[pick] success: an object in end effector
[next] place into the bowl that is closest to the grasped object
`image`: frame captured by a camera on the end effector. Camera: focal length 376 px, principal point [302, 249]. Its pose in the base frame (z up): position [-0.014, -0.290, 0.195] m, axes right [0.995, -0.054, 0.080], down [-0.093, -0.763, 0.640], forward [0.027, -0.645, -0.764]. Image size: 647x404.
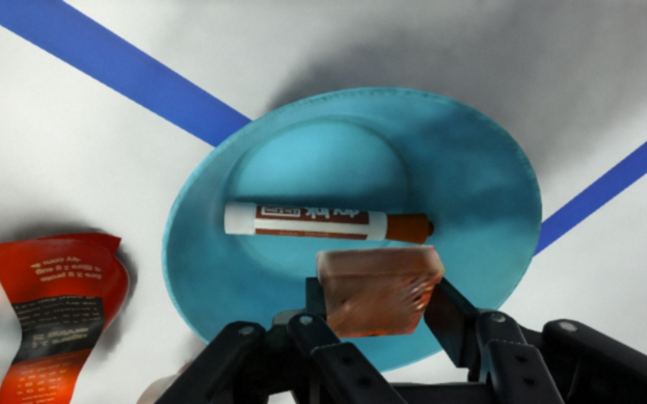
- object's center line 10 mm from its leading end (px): [374, 298]
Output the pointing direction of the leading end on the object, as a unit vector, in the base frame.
[0.03, 0.03, -1.00]
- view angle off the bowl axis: 46°
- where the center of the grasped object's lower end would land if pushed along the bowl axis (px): [366, 272]
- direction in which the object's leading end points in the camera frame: [-0.05, -0.67, 0.74]
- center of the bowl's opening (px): [351, 278]
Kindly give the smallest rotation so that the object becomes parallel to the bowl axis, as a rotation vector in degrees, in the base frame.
[-2, 2, 0]
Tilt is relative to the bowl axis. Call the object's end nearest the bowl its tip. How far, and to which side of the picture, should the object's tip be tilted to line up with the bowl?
2° to the left
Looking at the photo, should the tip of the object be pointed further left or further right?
It should be pointed further left.
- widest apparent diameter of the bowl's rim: 373 px
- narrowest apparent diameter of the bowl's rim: 273 px
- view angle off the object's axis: 49°
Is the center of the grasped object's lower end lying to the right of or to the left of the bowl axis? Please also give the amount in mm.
right, 7.8 mm
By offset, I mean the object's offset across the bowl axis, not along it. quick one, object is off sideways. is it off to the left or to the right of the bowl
to the right
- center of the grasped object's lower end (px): [369, 282]
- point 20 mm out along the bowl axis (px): [359, 310]
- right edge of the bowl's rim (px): [535, 229]
